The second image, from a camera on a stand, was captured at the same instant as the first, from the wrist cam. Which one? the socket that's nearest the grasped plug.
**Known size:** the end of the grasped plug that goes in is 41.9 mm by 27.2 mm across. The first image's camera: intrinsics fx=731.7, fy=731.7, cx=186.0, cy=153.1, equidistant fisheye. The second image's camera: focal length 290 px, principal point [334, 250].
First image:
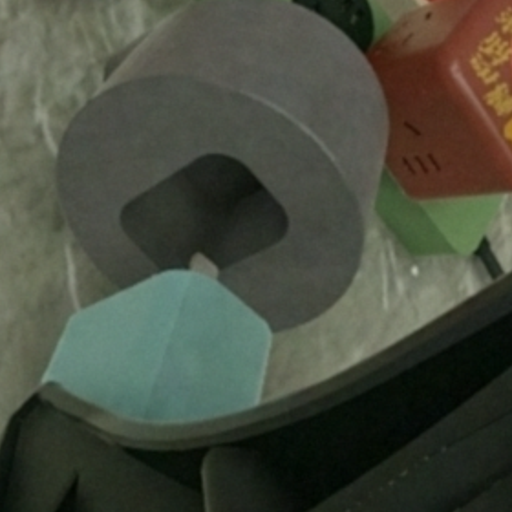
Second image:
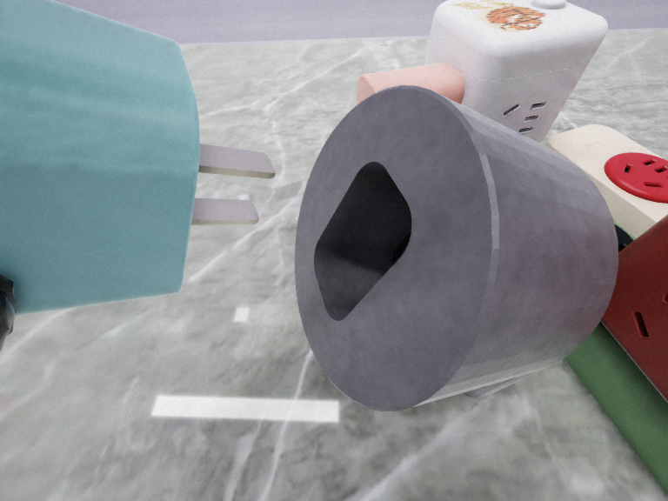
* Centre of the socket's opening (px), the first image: [200, 222]
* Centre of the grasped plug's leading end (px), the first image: [185, 269]
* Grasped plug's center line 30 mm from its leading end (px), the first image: [146, 389]
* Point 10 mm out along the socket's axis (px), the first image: [186, 248]
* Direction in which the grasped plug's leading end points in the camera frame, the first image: [0.24, -0.64, 0.73]
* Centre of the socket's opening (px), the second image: [351, 246]
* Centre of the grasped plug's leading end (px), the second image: [263, 190]
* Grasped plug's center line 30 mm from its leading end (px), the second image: [74, 178]
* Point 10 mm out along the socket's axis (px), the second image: [318, 243]
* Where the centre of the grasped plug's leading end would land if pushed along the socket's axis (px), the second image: [367, 208]
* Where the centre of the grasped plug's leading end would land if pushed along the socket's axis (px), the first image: [224, 195]
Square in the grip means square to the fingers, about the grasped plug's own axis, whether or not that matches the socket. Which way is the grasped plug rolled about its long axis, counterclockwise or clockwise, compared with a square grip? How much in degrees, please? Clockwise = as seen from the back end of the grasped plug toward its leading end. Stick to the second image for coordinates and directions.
0 deg
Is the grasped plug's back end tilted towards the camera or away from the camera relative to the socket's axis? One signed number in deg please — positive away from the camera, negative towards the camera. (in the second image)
-6
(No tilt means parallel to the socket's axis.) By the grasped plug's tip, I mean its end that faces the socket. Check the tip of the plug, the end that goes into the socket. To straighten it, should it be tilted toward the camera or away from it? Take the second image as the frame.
Toward the camera
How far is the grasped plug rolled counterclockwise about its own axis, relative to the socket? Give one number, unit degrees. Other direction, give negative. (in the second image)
-1
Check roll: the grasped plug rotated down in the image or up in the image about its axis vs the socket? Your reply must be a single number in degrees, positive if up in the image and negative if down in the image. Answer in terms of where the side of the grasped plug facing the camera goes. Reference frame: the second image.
-1
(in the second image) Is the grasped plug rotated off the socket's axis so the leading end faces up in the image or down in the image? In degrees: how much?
Up, 6 deg
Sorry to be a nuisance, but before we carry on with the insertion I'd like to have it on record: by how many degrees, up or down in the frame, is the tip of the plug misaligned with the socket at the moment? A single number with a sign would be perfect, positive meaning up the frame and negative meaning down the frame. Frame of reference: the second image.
+6°
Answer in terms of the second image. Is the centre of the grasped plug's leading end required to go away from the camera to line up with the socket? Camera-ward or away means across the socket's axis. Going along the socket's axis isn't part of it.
Yes
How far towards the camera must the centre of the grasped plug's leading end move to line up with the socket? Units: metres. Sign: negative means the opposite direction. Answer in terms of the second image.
-0.005
